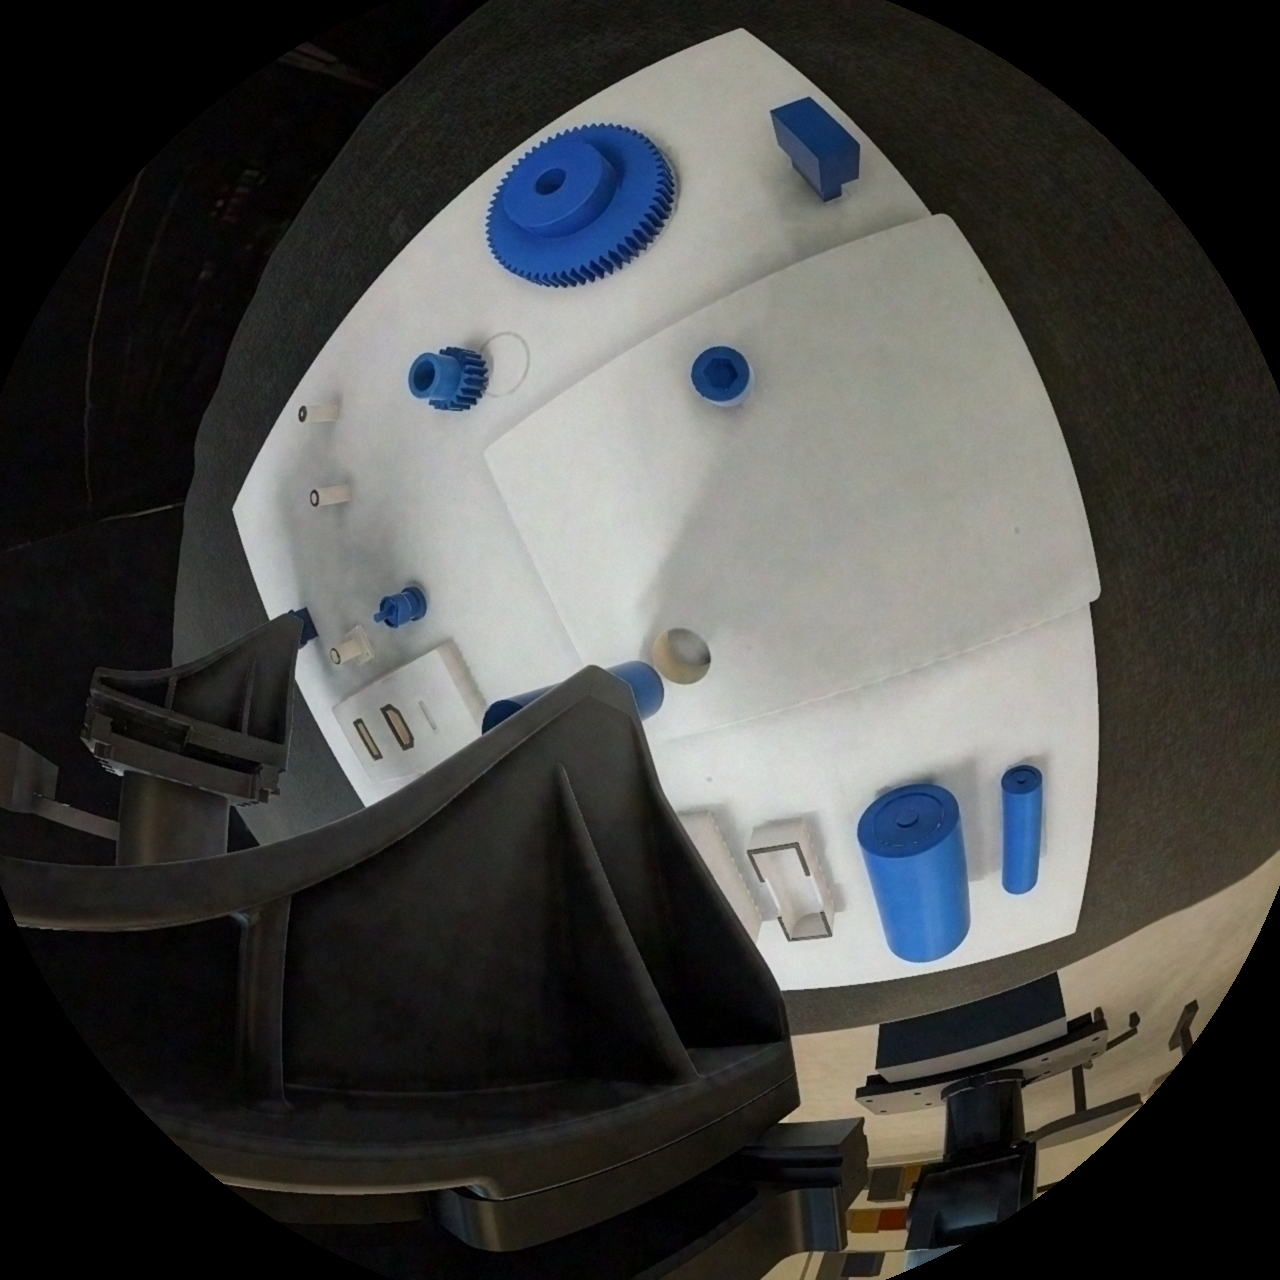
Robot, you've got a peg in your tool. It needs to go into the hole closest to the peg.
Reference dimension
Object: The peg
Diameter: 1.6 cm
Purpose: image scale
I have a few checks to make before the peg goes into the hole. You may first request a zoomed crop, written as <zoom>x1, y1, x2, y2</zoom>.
<zoom>590, 590, 770, 770</zoom>
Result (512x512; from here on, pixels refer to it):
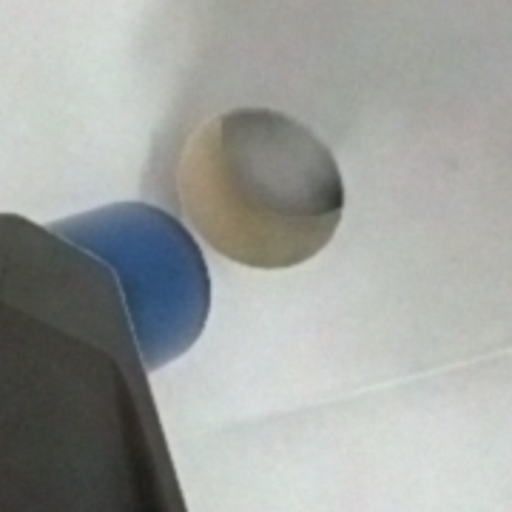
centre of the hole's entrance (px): (259, 190)
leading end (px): (136, 284)
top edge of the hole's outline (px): (261, 108)
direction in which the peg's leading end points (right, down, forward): [0.47, -0.11, 0.88]
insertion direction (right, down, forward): [0.36, -0.33, 0.87]
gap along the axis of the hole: 12.2 mm
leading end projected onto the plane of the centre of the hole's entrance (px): (180, 233)

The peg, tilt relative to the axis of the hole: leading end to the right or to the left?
right

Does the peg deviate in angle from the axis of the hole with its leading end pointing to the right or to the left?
right

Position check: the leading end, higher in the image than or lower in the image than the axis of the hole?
lower

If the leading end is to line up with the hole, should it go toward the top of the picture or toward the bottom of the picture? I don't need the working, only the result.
up

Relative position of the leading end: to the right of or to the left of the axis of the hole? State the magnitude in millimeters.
left, 8.1 mm

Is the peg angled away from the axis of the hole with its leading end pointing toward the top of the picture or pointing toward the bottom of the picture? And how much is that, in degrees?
down, 12 degrees

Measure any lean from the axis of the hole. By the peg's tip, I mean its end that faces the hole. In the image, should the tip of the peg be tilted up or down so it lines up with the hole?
up
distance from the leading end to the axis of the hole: 10.1 mm
